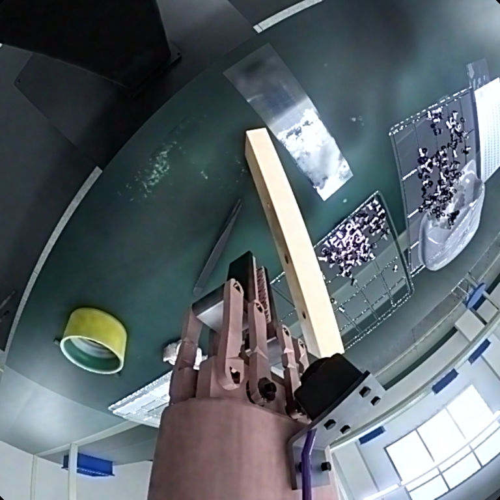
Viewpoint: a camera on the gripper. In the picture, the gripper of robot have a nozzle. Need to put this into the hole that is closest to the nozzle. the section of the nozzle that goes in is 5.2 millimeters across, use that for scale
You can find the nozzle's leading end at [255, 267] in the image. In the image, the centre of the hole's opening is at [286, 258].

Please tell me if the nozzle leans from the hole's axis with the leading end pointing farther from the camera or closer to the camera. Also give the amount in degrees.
Hard to tell from this view: probably between 19 deg closer and 16 deg farther. A closer look or another angle would help.
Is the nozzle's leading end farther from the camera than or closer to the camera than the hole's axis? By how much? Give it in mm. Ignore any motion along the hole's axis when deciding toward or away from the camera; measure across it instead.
Unclear from this view: probably between 4.0 mm closer and 10.0 mm farther. A closer look or another angle would help.
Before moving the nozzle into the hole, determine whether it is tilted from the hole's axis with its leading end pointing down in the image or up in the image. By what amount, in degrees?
Can't tell exactly from this view: somewhere between 32 deg up and 4 deg down. I'd look again from closer, or from another side.
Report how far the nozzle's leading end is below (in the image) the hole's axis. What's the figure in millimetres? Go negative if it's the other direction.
0.4
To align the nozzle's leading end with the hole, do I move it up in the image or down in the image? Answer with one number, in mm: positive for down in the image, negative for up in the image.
-0.4
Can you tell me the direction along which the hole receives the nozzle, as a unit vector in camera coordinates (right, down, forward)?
[0.96, -0.26, 0.11]
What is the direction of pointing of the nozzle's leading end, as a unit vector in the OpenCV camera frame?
[0.94, -0.33, 0.03]
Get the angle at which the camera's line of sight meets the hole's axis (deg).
76 deg
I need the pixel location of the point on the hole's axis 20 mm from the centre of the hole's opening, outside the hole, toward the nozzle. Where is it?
[261, 265]
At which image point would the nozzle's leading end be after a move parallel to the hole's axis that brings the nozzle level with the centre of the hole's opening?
[284, 259]
